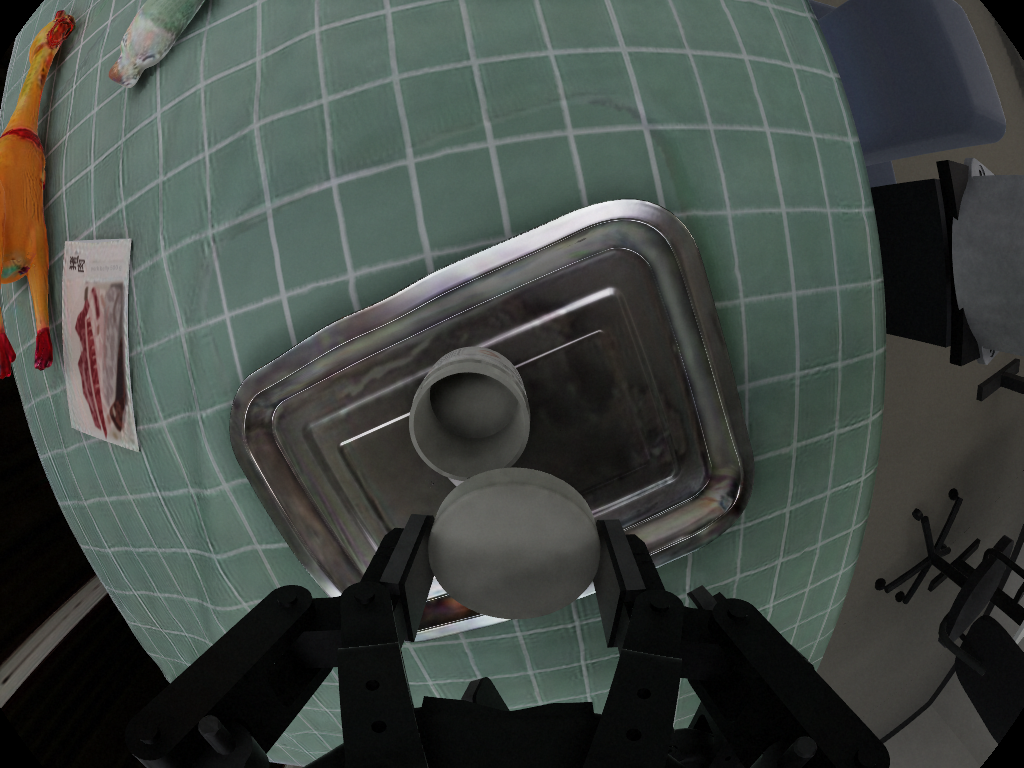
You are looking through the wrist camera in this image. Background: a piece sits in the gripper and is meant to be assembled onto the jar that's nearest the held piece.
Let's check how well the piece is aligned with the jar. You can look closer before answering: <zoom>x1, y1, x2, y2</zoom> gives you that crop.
<zoom>260, 270, 690, 700</zoom>
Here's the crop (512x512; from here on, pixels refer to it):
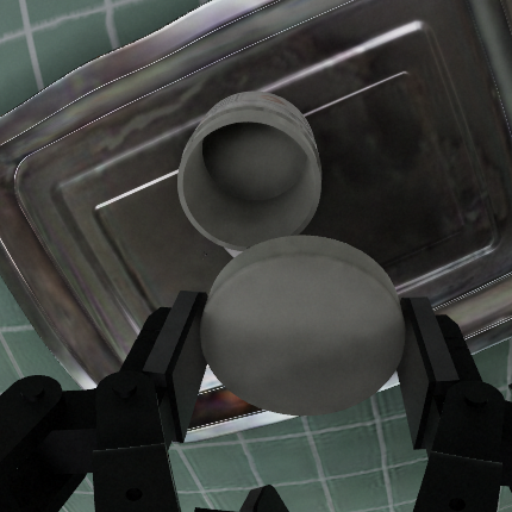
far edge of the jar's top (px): (248, 252)
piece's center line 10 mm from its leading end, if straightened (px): (305, 343)

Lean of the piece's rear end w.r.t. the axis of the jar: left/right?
left

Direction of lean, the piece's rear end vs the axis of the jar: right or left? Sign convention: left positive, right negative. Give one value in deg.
+3.9
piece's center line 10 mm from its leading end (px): (302, 343)

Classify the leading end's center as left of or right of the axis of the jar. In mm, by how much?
16.5 mm right

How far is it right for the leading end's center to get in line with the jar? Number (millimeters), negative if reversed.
-16.5
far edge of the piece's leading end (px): (300, 391)

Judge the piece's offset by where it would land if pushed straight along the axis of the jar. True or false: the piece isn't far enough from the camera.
False

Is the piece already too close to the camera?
No
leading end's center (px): (303, 321)
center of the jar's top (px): (248, 187)
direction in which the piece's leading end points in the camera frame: [0.03, -0.24, 0.97]
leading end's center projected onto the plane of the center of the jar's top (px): (298, 262)
